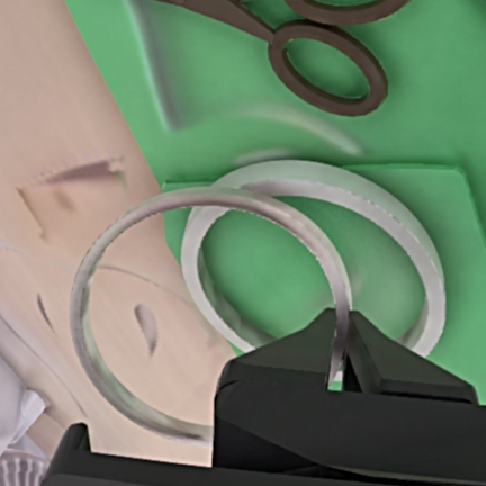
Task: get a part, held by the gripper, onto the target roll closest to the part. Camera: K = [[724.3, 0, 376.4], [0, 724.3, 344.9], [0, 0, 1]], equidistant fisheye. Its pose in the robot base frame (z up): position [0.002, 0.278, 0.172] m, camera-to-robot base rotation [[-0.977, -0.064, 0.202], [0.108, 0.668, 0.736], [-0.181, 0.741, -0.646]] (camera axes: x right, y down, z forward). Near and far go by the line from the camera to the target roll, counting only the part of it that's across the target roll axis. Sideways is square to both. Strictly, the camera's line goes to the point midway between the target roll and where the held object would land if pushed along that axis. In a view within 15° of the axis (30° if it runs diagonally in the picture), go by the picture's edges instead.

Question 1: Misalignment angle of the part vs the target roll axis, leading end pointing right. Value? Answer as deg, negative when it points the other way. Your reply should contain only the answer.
-1

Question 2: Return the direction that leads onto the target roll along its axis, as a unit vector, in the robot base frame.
[0.00, 0.00, -1.00]

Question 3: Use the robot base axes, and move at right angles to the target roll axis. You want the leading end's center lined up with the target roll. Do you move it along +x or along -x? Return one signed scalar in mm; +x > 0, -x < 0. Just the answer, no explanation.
-26

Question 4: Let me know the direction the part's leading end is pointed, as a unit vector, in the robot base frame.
[0.22, 0.39, -0.89]

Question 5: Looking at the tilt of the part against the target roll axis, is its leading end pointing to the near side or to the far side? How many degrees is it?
far side, 26°

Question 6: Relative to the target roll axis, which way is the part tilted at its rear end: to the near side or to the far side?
near side

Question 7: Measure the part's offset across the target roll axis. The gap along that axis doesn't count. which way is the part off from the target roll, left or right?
left

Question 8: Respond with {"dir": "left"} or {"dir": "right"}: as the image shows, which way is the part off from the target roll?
{"dir": "left"}

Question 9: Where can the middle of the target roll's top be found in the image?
(310, 294)

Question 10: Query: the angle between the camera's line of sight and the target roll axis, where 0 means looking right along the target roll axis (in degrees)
47°

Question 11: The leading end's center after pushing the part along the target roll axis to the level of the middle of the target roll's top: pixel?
(229, 274)

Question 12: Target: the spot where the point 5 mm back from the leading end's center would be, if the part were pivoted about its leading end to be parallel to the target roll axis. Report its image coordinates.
(204, 327)
